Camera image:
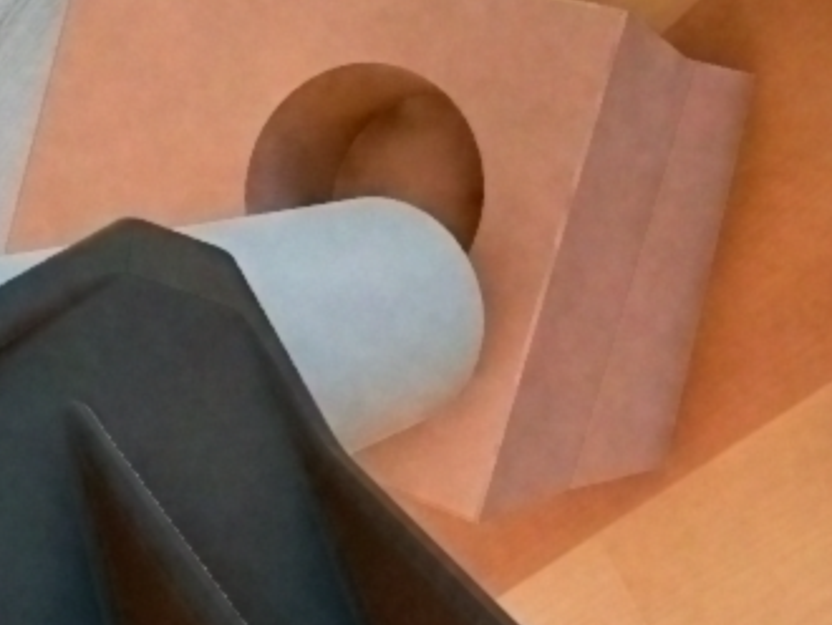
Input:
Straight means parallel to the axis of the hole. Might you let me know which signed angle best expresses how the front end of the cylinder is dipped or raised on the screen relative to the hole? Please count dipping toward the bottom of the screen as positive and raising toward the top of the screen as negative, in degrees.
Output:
-9°

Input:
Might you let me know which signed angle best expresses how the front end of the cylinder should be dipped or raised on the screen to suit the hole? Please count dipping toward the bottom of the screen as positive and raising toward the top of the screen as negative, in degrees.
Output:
+9°

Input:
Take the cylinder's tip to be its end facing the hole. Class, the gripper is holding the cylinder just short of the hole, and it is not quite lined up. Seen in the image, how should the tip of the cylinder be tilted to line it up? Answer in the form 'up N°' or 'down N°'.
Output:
down 9°

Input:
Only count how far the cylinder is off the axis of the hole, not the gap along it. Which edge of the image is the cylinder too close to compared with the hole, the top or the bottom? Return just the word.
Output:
bottom

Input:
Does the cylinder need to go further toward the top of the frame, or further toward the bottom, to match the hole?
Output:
Further toward the top

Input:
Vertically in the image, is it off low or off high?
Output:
Low

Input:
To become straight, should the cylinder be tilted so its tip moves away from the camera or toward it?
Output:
It should be tilted so its tip moves away from the camera.

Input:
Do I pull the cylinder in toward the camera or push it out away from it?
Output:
Push it out away from the camera, 6 mm.

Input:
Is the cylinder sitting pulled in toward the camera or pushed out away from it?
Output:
Pulled in toward the camera, 6 mm.

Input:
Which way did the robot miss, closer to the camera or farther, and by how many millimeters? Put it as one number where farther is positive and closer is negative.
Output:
-6 mm
